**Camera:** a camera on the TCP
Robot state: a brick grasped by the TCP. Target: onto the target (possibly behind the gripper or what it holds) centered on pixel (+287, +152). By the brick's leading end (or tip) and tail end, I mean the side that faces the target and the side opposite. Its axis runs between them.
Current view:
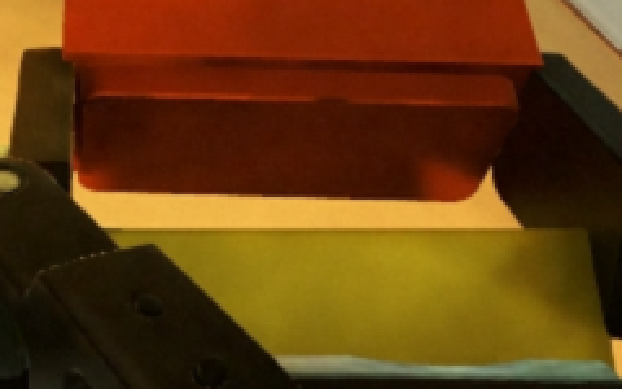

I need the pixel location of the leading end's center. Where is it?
[298, 248]
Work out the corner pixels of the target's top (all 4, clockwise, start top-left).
[79, 92], [530, 105], [472, 205], [76, 193]
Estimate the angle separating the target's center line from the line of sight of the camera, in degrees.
59
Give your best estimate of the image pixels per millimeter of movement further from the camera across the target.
3.7
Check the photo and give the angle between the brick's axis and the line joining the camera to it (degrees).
82
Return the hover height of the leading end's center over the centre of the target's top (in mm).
14.7
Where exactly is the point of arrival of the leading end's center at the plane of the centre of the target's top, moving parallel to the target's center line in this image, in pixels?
[287, 151]
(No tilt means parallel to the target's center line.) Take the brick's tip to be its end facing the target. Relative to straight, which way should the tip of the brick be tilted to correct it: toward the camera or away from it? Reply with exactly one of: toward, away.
away
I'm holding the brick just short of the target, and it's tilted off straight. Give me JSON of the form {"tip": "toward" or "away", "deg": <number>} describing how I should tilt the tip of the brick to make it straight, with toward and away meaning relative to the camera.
{"tip": "away", "deg": 18}
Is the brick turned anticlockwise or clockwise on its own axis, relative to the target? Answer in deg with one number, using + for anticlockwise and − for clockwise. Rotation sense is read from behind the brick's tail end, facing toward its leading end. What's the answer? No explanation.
0
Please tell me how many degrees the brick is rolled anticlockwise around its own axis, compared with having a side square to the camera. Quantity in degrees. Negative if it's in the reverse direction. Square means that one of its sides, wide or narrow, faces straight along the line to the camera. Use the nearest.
-12
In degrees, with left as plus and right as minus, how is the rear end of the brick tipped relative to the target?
+2°
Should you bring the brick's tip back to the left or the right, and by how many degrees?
The left, 2°
